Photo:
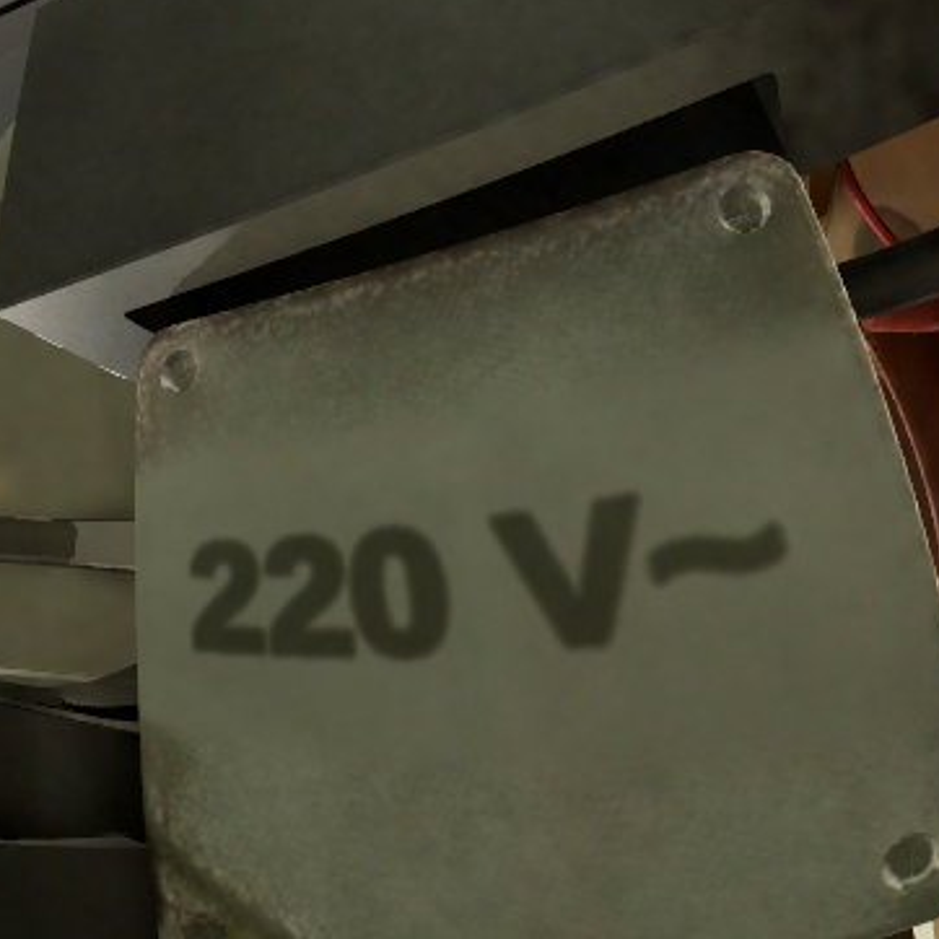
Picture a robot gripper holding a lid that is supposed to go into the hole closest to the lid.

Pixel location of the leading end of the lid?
(453, 274)
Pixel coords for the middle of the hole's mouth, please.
(444, 244)
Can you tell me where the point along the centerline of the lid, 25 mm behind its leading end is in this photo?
(487, 480)
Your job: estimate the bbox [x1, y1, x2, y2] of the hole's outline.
[118, 68, 785, 358]
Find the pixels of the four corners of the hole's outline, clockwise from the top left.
(118, 314), (775, 68), (785, 153), (200, 358)
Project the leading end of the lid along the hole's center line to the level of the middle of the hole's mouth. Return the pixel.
(449, 253)
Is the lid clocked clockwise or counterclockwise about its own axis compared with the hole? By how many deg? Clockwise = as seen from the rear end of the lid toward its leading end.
clockwise, 3°
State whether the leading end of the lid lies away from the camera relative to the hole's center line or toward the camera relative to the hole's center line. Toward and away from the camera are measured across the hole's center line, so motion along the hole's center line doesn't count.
away
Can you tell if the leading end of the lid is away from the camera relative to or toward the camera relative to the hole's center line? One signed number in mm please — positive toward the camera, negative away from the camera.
-2
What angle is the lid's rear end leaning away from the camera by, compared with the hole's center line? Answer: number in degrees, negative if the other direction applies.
0
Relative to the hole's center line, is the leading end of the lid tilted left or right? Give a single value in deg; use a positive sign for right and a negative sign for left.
1
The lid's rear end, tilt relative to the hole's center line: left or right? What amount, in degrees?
left, 1°
